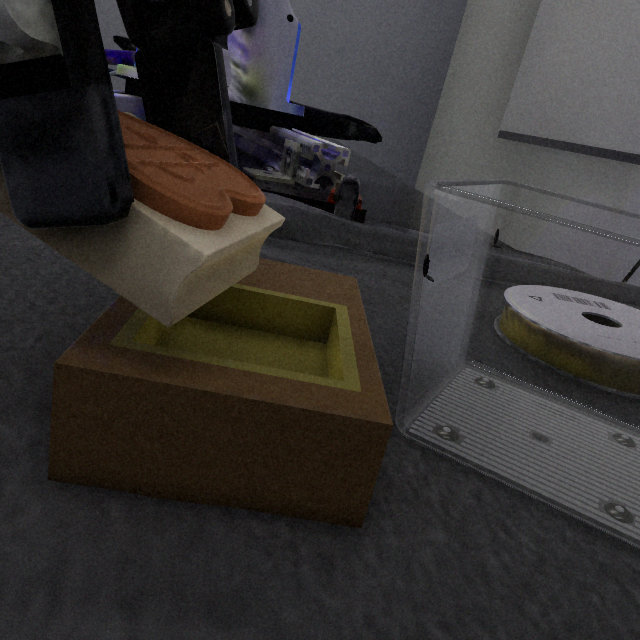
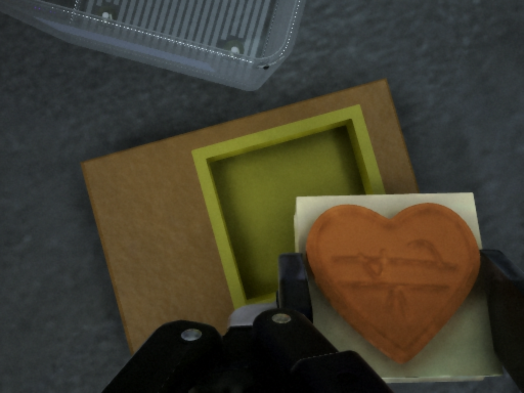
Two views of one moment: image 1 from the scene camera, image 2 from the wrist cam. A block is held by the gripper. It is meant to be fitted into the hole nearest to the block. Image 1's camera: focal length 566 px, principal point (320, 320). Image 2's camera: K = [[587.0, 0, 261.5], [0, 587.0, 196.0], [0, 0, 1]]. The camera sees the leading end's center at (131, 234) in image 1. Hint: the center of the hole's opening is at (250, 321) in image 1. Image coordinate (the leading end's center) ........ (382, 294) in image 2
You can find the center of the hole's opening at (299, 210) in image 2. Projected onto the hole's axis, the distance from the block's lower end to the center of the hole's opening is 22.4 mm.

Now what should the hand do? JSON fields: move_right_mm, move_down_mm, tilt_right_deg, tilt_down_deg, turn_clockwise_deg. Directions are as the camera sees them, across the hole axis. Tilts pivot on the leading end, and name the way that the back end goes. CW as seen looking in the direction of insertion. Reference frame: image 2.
{"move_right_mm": -23.4, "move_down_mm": -25.6, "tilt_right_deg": 1, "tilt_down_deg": 19, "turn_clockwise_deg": -14}
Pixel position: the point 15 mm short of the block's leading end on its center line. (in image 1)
(157, 180)
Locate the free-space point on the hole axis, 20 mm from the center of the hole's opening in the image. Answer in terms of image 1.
(263, 254)
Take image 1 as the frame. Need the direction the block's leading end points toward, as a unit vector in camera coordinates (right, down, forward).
[-0.52, 0.77, 0.38]
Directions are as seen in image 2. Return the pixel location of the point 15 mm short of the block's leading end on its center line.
(392, 282)
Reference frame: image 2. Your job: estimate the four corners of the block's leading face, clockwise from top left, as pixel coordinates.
(293, 217), (455, 213), (481, 380), (301, 385)
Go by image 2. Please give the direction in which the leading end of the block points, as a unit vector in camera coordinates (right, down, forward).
[0.01, 0.37, 0.93]
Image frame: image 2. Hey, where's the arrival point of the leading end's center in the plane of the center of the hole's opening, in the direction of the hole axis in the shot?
(368, 286)
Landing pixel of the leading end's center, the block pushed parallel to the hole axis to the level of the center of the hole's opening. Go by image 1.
(122, 320)
